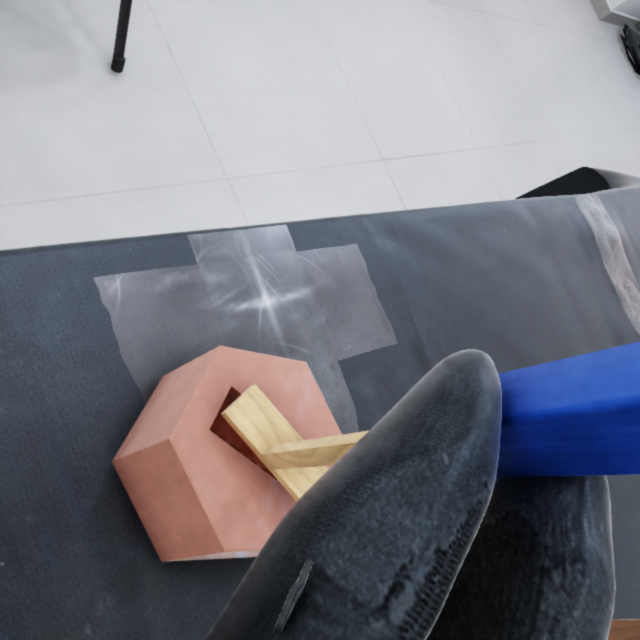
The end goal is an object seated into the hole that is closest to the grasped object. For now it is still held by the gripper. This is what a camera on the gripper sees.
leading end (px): (277, 448)
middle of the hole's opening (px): (271, 446)
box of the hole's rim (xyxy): [209, 386, 325, 505]
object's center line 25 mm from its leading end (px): (307, 443)
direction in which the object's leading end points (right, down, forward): [-0.43, 0.22, 0.88]
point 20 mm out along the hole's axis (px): (306, 434)
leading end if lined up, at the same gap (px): (286, 441)
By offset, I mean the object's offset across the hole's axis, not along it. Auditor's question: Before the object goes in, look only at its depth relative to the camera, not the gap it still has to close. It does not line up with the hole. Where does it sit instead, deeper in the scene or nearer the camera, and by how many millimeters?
Nearer the camera, 4.9 mm
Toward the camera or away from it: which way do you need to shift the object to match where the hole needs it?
Away
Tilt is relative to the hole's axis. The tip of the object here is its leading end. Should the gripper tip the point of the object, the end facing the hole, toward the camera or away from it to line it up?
Toward the camera
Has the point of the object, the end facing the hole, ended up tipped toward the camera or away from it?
Away from it
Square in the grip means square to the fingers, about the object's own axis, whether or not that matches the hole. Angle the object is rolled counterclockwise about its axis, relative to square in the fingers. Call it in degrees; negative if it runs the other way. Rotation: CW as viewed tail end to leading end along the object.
-8
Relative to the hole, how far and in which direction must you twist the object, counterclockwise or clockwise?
Twist it 15° counterclockwise.
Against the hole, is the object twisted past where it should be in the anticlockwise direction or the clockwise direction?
clockwise
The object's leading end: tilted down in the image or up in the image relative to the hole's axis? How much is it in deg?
up, 3 deg
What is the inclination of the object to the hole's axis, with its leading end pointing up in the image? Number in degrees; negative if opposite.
3
